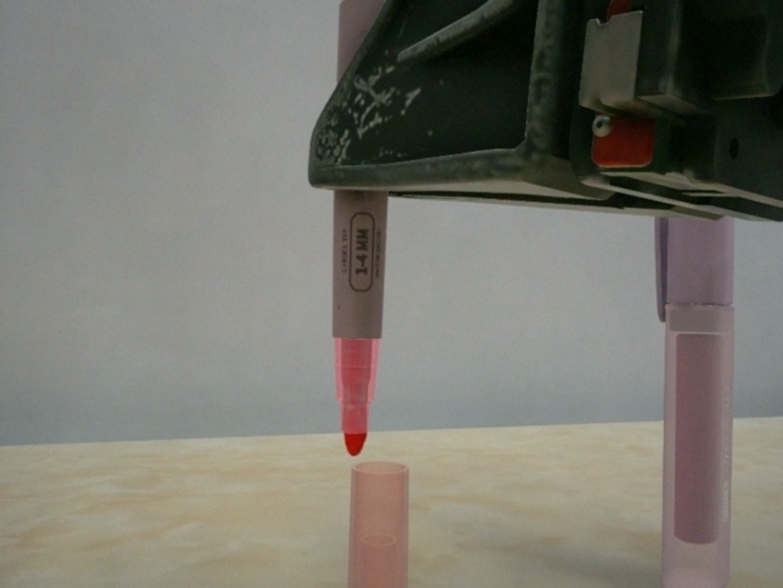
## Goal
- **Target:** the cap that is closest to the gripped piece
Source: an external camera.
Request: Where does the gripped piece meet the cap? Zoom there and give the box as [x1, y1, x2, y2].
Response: [290, 320, 480, 510]
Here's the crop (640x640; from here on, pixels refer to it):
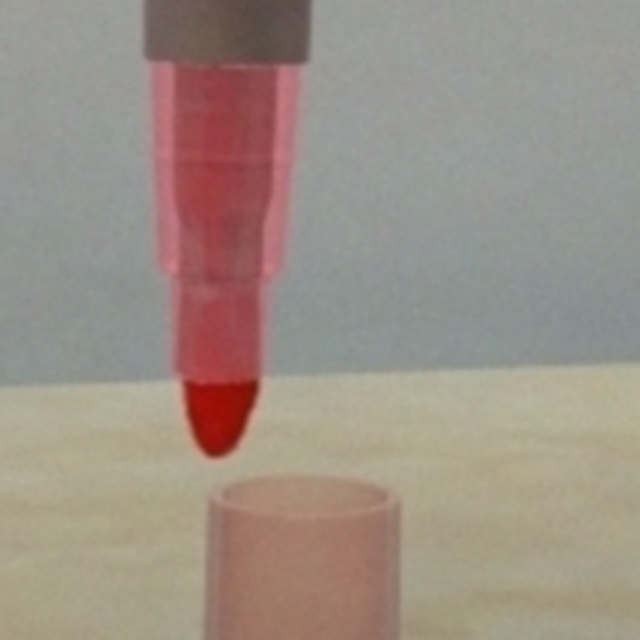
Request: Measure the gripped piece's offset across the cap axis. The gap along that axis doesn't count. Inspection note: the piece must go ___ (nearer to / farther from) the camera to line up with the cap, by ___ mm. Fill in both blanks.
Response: Nearer to, 2.2 mm
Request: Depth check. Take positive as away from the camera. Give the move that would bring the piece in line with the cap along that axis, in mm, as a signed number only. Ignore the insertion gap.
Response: -2.2
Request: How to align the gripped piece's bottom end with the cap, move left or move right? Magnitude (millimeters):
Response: Right, 5.9 mm
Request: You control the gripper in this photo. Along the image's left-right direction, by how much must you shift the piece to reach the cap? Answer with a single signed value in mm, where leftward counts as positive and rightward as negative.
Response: -5.9 mm
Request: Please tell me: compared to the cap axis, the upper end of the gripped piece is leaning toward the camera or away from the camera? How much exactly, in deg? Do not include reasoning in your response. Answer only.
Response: 0°
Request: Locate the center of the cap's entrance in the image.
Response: (304,494)
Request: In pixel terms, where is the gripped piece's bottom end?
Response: (215,459)
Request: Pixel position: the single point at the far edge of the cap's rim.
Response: (303,476)
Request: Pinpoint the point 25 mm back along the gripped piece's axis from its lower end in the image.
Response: (226,80)
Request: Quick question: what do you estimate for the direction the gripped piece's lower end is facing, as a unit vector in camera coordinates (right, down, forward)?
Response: [-0.03, 1.00, -0.01]
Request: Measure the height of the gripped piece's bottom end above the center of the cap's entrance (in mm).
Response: 1.7 mm
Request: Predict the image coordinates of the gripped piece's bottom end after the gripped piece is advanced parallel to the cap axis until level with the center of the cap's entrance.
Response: (215,485)
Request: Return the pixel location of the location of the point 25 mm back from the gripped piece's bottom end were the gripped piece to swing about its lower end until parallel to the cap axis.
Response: (224,79)
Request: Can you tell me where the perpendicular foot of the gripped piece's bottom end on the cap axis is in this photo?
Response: (305,468)
